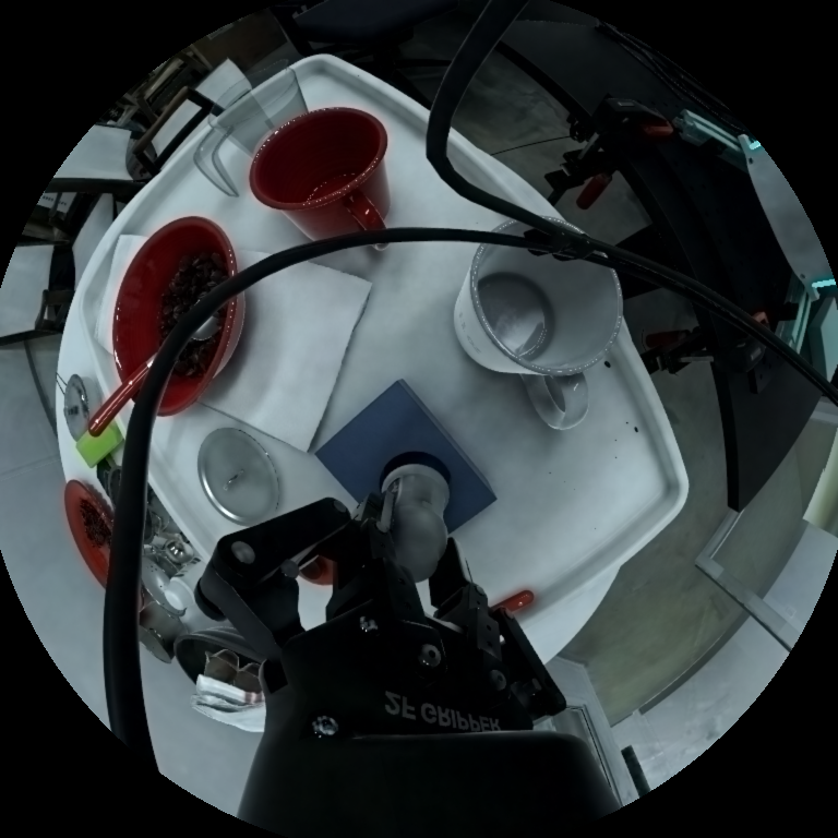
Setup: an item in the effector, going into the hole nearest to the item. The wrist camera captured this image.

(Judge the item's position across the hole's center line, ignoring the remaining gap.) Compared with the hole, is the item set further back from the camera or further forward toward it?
Further back

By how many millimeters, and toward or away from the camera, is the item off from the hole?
3.6 mm away from the camera.

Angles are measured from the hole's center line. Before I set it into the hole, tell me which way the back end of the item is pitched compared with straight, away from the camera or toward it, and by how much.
Away from the camera by 6°

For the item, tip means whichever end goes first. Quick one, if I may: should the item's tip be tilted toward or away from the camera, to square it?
Away
